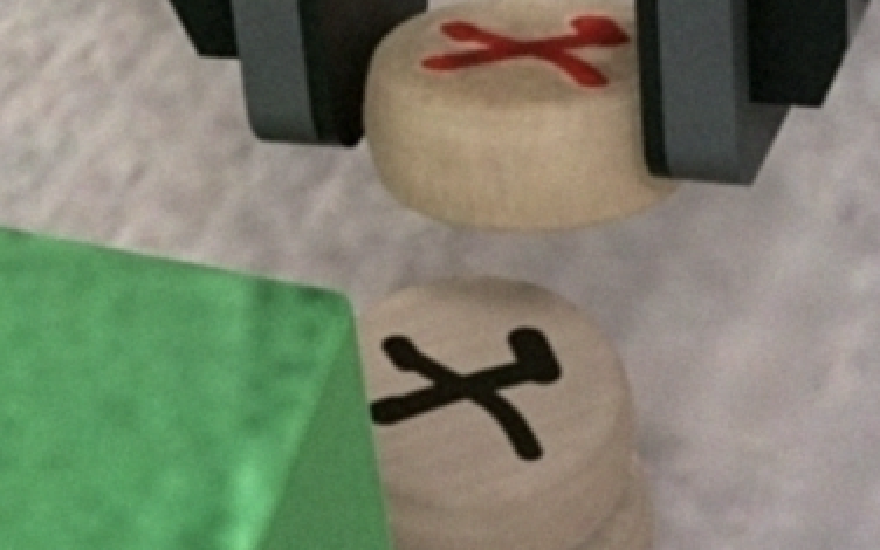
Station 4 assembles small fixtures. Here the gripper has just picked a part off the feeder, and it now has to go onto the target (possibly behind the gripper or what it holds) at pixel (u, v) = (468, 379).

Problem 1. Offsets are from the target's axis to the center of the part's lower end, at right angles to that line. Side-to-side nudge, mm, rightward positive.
-6.3 mm

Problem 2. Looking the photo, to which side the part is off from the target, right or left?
Right

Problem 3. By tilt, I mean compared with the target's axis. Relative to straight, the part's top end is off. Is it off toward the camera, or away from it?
away

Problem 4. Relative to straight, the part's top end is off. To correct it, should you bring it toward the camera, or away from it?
toward

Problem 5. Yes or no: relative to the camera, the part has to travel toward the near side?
Yes

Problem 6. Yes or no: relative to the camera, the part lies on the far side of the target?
Yes

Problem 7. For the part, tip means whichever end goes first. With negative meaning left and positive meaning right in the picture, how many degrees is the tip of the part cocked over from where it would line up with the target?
-2°
